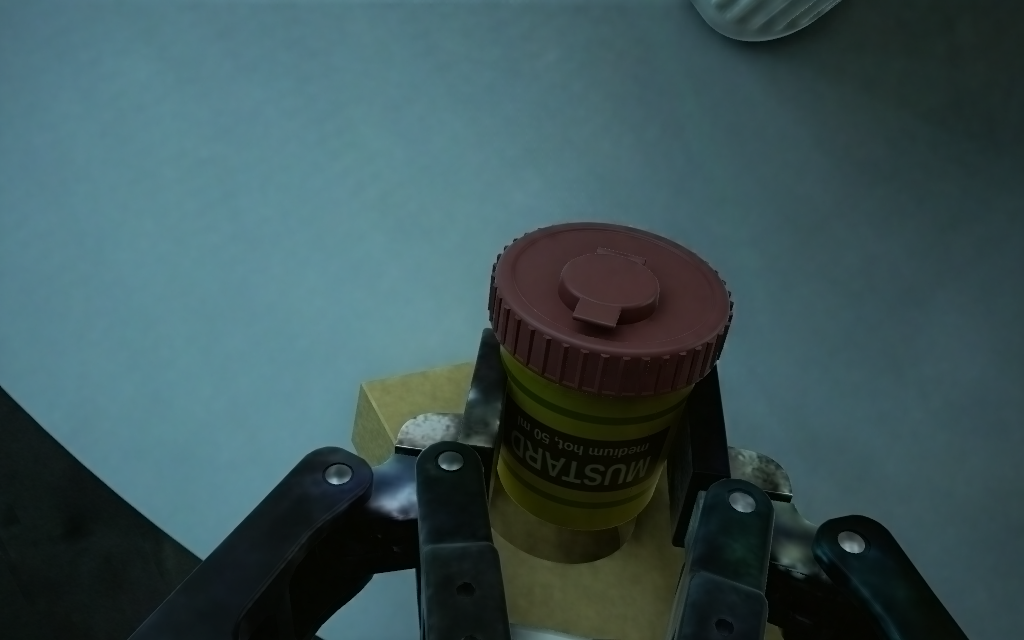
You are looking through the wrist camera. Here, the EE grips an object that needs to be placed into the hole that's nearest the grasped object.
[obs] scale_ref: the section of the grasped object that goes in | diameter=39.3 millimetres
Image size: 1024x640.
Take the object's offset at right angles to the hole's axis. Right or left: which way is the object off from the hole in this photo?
It's off to the right.

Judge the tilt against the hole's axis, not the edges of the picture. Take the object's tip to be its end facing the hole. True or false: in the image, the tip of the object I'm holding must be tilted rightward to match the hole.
False

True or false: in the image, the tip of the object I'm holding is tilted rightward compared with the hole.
True

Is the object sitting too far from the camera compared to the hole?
Yes

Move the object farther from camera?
No

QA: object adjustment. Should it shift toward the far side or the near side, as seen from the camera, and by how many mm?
Near side, 2.3 mm
